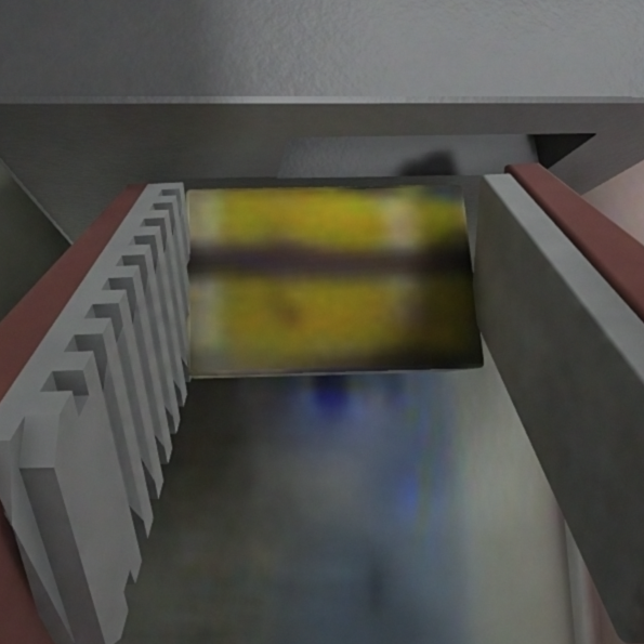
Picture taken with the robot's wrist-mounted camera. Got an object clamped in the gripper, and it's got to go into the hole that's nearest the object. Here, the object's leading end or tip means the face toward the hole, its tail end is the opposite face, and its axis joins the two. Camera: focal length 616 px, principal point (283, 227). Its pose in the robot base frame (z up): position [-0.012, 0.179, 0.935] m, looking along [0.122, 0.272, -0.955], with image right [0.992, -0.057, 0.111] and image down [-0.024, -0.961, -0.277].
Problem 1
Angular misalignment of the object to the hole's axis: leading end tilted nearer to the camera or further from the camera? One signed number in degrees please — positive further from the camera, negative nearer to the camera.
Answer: -1
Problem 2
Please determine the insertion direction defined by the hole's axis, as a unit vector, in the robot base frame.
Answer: [0.00, 1.00, 0.00]
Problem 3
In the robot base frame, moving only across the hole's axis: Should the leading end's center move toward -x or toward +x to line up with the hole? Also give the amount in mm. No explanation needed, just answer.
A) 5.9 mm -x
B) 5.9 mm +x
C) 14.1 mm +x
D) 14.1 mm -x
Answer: C
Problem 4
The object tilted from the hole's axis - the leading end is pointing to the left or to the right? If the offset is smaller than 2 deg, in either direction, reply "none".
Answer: none
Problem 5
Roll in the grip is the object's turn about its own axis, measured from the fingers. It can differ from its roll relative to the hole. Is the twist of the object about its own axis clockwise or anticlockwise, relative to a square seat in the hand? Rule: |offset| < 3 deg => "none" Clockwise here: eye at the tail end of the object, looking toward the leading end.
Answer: clockwise
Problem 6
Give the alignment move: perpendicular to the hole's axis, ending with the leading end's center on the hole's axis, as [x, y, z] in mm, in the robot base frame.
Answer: [14.1, 0.0, 3.2]
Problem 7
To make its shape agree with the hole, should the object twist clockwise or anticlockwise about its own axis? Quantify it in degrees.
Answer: anticlockwise, 1 deg
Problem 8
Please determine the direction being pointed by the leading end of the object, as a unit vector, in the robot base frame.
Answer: [0.00, 1.00, 0.01]
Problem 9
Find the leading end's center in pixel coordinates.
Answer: (320, 198)
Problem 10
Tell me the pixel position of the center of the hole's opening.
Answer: (429, 156)
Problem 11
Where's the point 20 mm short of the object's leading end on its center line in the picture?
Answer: (332, 354)
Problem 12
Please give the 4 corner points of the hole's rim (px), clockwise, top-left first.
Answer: (288, 135), (598, 133), (540, 174), (276, 178)
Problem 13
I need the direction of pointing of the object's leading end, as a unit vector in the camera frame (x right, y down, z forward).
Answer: [-0.06, -0.96, 0.26]
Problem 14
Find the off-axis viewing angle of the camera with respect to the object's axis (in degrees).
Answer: 72 deg
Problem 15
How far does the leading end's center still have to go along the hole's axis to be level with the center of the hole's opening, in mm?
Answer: 4.3 mm
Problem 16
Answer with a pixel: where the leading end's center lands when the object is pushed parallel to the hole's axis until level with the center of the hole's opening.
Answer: (318, 167)
